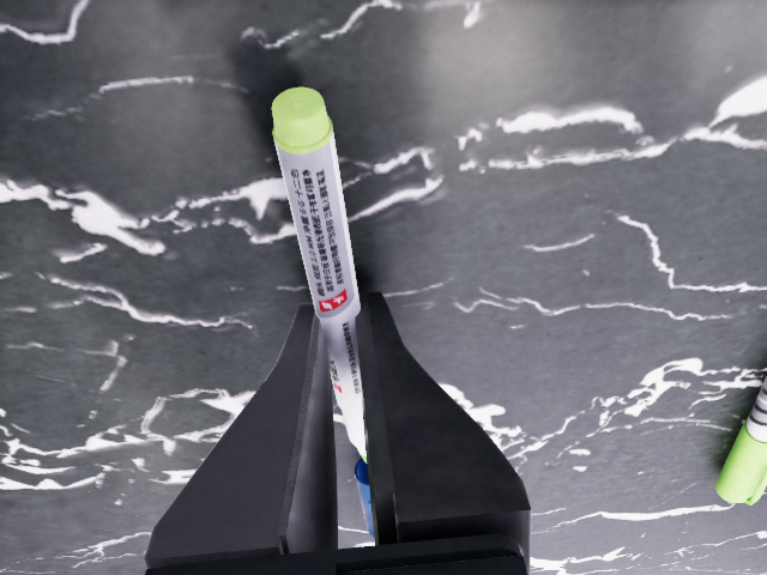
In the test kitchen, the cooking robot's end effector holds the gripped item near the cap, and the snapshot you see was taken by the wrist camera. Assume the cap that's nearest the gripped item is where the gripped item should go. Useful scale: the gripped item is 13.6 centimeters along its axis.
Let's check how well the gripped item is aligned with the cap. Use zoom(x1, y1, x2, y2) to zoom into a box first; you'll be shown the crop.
zoom(310, 380, 430, 500)
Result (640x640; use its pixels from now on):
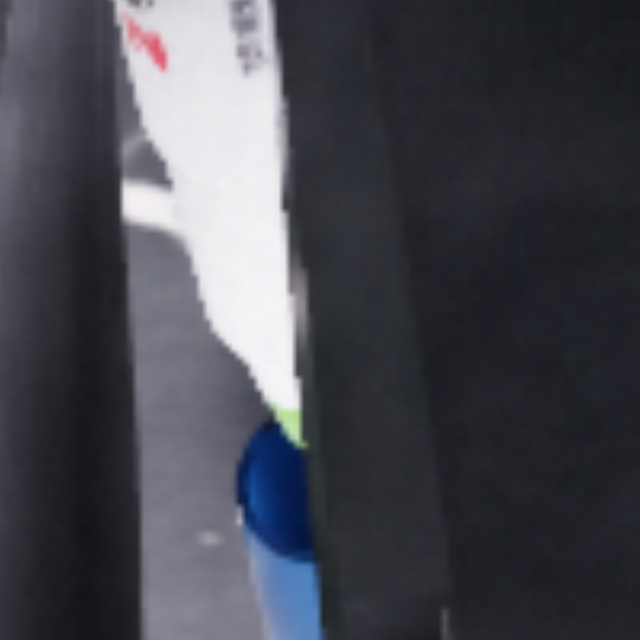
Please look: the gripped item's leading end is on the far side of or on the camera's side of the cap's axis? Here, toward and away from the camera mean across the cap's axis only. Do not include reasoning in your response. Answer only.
Camera's side
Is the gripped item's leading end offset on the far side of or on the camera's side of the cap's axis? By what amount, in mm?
2.5 mm to the camera's side
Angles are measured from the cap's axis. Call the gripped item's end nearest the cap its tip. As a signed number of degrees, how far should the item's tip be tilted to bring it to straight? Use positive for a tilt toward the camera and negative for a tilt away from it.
+2°
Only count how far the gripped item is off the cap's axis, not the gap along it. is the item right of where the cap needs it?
no
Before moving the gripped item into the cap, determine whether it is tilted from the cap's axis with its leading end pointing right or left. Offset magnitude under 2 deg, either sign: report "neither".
neither
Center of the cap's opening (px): (329, 478)
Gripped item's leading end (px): (308, 439)
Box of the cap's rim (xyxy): [247, 406, 409, 554]
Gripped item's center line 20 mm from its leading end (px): (274, 264)
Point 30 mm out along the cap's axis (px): (268, 210)
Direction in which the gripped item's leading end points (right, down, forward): [0.08, 0.61, 0.79]
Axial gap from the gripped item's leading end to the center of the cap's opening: 9.7 mm
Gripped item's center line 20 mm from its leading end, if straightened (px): (266, 256)
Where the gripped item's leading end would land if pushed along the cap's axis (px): (327, 520)
